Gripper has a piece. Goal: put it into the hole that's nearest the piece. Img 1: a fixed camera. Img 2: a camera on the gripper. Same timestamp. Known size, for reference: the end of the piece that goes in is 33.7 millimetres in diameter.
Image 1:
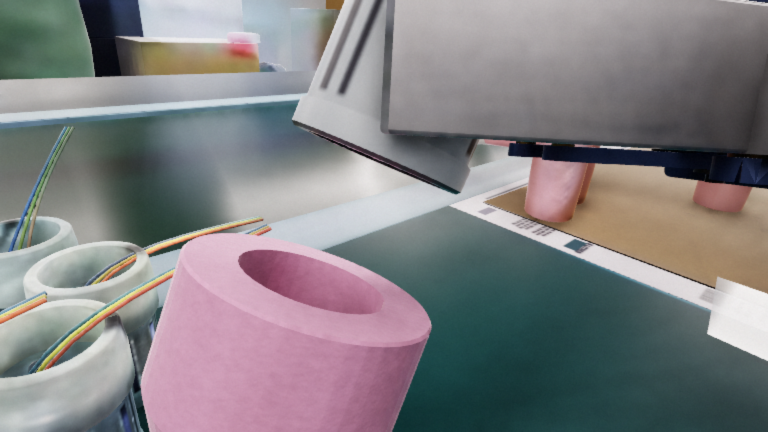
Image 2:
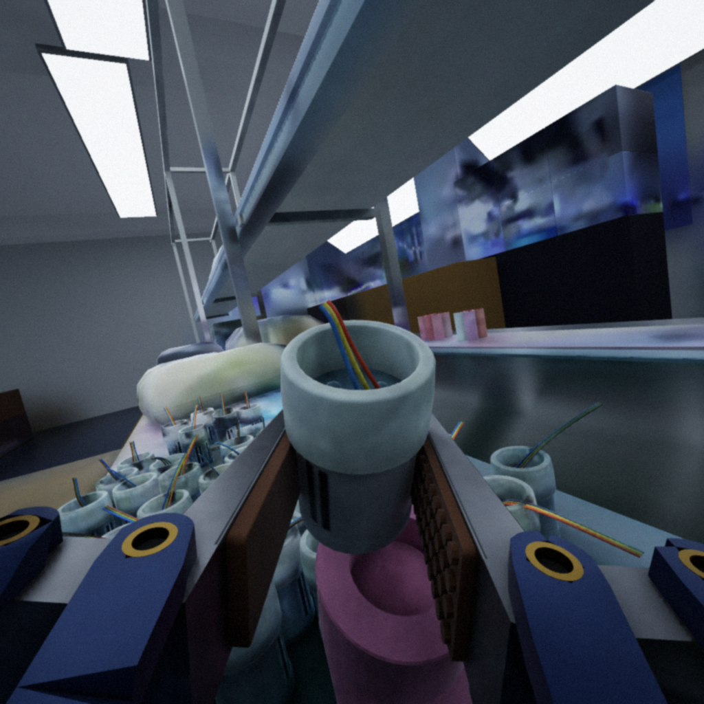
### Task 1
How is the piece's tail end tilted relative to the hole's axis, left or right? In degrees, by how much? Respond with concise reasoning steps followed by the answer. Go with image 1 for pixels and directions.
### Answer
Leading end at [376, 160]
10 mm back along its center line: [397, 110]
If it were straight, that would be at [394, 109]
The difference has a component of 3.2 px right
At about 5.38 px/mm, that's 3.2 / 5.38 = 0.6 mm
Its tail end leans asin(0.6 / 10) = 3° that way, so its leading end points left
=> Right, 3°
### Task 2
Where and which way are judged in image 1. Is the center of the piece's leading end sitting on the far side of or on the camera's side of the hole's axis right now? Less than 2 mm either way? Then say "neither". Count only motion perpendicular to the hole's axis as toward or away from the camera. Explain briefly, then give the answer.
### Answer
Image 1: leading end at [376, 160], hole at [314, 278]
Image 2: leading end at [355, 498], hole at [398, 558]
Let g be the gap along the axis, d the offset away from image 1's camera, and s the offset to the right in image 1
s ≈ 3.9 mm
In image 1 it looks 24.4 mm out along the axis: 0.96 g + 0.29 d - 0.01 s = 24.4
In image 2 it looks -14.9 mm across the axis (right is positive): 1.0 d - 0.03 s = -14.9
Solving: g = 29.9 mm, d = -14.8 mm
=> Camera's side
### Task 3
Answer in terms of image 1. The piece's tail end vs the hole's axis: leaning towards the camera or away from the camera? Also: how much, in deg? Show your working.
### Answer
If it were straight, the piece would be seen about 90° from end-on
It's seen about 91° from end-on
Its tail end leans 91 - 90 = 1° away from the camera, so its leading end points towards the camera
=> Away, 1°
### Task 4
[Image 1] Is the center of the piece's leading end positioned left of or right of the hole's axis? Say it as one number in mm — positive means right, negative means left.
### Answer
3.9
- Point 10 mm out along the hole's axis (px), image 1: [328, 238]
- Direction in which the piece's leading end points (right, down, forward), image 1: [-0.39, 0.92, 0.09]
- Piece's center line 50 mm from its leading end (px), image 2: [357, 360]
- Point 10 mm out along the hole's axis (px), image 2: [400, 540]
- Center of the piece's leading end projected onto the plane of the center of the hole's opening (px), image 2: [354, 558]
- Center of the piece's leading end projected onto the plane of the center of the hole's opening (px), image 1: [324, 305]
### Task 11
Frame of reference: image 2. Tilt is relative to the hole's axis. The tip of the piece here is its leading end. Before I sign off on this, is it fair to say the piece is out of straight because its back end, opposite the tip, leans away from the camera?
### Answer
No
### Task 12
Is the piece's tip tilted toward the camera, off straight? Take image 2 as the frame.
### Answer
No.
